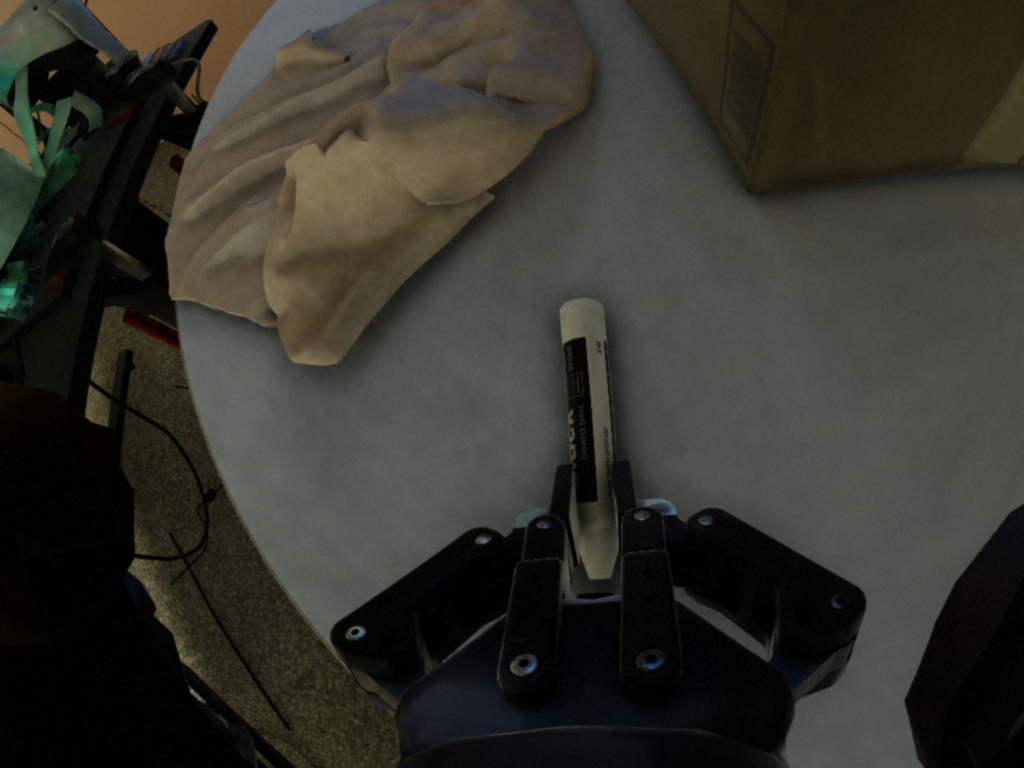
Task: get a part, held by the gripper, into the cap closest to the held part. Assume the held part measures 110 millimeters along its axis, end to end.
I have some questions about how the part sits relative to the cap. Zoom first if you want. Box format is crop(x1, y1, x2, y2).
crop(510, 480, 690, 660)
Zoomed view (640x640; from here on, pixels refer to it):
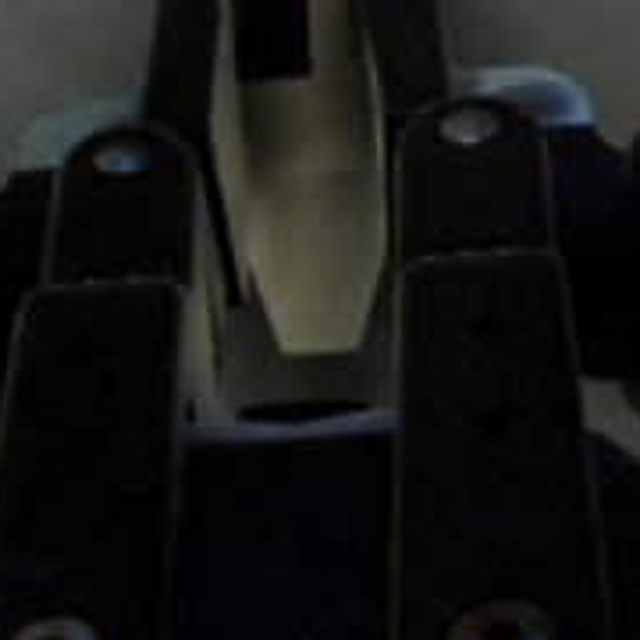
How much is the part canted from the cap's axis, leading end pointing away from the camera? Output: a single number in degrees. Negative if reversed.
0
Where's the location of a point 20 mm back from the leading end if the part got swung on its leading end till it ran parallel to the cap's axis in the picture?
[312, 162]
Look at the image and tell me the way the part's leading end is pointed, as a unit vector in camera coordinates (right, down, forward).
[0.03, 0.95, -0.32]
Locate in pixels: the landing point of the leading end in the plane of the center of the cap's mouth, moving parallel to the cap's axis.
[322, 413]
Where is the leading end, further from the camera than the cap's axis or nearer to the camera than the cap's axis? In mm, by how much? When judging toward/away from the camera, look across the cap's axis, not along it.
Unclear from this view: probably between 10.0 mm nearer and 3.0 mm further. A closer look or another angle would help.
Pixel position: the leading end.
[320, 349]
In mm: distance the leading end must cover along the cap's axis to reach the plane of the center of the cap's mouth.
6.8 mm
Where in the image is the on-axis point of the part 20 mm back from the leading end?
[311, 162]
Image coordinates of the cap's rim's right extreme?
[373, 407]
